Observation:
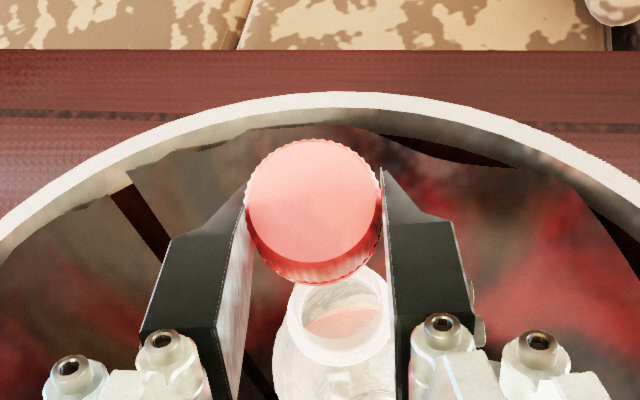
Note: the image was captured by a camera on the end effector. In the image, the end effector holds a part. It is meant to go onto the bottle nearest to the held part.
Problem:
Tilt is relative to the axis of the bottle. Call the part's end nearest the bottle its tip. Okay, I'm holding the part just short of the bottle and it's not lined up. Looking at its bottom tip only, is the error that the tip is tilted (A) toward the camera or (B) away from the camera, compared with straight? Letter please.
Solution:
B
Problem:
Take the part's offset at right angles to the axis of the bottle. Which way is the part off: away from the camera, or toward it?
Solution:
away
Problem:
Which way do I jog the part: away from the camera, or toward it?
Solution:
toward
